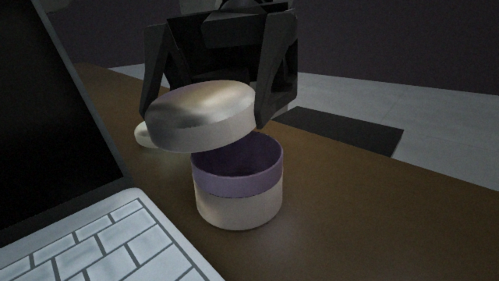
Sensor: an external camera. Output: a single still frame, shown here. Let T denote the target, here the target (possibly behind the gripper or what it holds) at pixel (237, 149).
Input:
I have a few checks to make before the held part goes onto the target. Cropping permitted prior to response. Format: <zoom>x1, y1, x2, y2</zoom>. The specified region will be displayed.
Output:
<zoom>80, 10, 310, 240</zoom>
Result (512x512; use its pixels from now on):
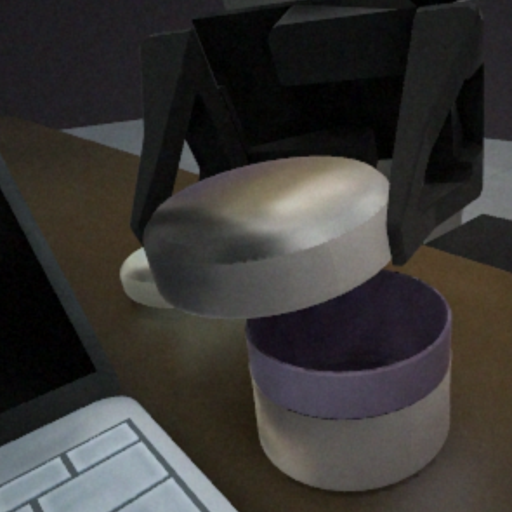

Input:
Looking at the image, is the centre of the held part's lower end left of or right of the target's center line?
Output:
left

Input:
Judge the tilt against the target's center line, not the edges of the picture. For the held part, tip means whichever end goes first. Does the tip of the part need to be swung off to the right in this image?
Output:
No.

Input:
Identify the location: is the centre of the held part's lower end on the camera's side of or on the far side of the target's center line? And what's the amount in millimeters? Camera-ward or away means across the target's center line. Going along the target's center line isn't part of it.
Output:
far side, 5.8 mm

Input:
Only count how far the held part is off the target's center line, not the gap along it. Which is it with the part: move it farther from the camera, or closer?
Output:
Move it closer to the camera, 5.8 mm.

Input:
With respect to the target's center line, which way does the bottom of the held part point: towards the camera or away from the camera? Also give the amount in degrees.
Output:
away, 4 degrees
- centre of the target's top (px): (349, 310)
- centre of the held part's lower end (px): (282, 250)
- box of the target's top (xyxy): [245, 267, 451, 373]
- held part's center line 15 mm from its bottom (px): (270, 203)
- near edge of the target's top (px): (361, 374)
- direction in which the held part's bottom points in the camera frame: [0.12, 0.83, 0.54]
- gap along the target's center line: 19.2 mm
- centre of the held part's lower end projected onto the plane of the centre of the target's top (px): (289, 307)
